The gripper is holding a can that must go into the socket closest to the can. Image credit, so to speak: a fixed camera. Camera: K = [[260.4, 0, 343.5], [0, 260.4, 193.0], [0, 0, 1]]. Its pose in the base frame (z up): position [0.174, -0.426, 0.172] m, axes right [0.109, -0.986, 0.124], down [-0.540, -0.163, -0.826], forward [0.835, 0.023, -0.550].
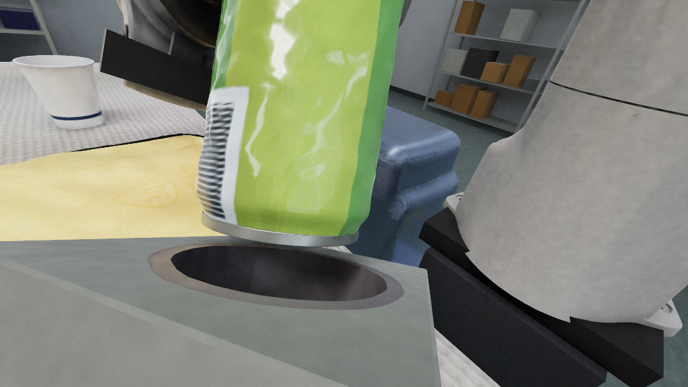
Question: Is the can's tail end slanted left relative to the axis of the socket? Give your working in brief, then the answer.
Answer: Leading end at [284, 226]
50 mm back along its center line: [306, 84]
If it were straight, that would be at [309, 91]
The difference has a component of 4.5 px left
At about 2.87 px/mm, that's 4.5 / 2.87 = 1.6 mm
Its tail end leans asin(1.6 / 50) = 2° that way, so its leading end points right
Final answer: yes

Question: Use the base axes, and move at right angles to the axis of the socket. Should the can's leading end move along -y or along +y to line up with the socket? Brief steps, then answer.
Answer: Move right ≈ 3.3 mm, along [0.16, -0.98, -0.13]
Move farther from the camera ≈ -14.8 mm, along [0.76, 0.20, -0.61]
y: 3.3 × -0.98 + -14.8 × 0.2 = -6.2 mm
Final answer: -y

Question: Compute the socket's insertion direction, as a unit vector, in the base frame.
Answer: [-0.62, 0.00, -0.78]

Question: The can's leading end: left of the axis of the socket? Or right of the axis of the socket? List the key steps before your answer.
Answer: Leading end at [284, 226], socket at [288, 265]
Gap along the axis ≈ 9.9 mm
Pushed straight in, it lands at [279, 255]
Its miss has a component of 10.6 px left
Scale that way ≈ 3.18 px/mm
Offset = 10.6 / 3.18 = 3.3 mm
Final answer: left

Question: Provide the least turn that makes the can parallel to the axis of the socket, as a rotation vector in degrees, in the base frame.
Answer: [0, 7, 0]

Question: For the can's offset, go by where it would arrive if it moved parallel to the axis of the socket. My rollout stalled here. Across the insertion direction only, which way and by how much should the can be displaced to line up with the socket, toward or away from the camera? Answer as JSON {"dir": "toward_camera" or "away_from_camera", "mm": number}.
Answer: {"dir": "toward_camera", "mm": 14.8}

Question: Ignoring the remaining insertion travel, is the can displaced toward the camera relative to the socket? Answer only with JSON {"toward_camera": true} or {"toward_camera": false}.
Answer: {"toward_camera": false}

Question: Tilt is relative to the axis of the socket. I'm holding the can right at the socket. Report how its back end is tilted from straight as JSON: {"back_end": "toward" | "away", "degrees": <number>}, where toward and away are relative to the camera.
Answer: {"back_end": "toward", "degrees": 7}

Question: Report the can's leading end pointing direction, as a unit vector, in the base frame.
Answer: [-0.53, -0.01, -0.85]
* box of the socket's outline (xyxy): [171, 245, 387, 301]
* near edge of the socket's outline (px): [285, 299]
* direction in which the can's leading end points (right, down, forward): [-0.16, 0.99, 0.03]
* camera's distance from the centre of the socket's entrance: 8.1 cm
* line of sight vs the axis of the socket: 78°
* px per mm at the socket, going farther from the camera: 0.7
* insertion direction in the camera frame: [-0.16, 0.98, -0.09]
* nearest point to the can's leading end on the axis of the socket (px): [294, 231]
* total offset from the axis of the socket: 15.2 mm
